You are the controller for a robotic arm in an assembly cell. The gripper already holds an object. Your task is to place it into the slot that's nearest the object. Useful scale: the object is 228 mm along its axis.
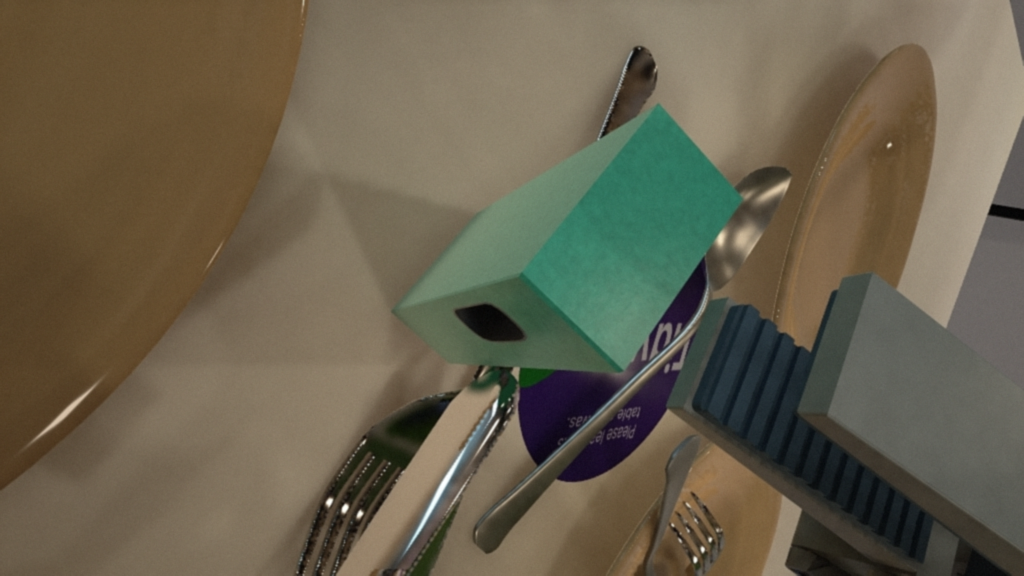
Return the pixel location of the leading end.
(502, 375)
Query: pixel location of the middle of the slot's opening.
(488, 324)
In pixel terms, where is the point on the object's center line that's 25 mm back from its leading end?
(419, 500)
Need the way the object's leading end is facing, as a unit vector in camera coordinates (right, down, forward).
[0.52, -0.72, 0.45]
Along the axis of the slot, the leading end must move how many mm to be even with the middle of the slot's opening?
5.9 mm
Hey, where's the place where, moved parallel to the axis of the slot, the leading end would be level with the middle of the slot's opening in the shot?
(522, 350)
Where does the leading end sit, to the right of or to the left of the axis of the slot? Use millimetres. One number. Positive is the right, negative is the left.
7.8
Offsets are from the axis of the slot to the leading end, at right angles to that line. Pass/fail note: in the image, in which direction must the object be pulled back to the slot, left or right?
Left
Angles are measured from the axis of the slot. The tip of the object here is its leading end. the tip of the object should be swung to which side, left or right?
right
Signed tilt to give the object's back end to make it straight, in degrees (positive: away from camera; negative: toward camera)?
+8°
